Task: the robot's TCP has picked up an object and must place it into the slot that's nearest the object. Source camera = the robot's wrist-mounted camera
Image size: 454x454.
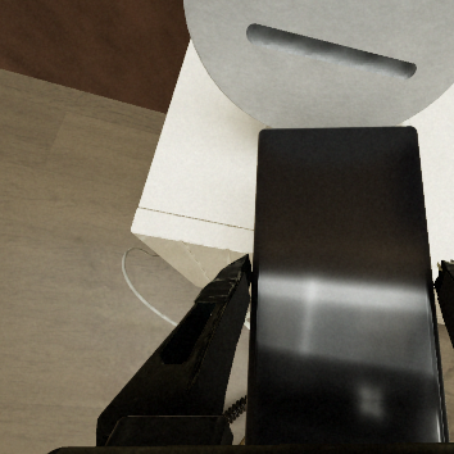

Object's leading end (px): [337, 129]
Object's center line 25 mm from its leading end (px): [338, 176]
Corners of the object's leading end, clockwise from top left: [259, 126], [416, 123], [412, 132], [262, 134]
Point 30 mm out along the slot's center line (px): [338, 113]
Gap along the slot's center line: 2.40 cm
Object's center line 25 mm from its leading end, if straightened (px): [338, 176]
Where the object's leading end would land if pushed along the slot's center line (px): [336, 87]

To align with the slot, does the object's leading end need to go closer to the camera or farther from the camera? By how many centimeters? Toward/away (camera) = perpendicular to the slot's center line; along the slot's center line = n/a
1.78 cm closer

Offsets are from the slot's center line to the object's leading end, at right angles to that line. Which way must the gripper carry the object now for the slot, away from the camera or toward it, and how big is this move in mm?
Toward the camera, 17.8 mm.

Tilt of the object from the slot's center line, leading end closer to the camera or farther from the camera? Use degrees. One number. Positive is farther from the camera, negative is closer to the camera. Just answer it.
0

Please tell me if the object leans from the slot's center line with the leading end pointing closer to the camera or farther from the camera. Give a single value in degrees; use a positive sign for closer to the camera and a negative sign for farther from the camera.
0

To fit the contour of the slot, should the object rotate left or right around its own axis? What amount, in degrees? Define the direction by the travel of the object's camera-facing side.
16° right

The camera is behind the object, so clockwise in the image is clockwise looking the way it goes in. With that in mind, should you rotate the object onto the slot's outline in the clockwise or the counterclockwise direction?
Rotate it in the clockwise direction.
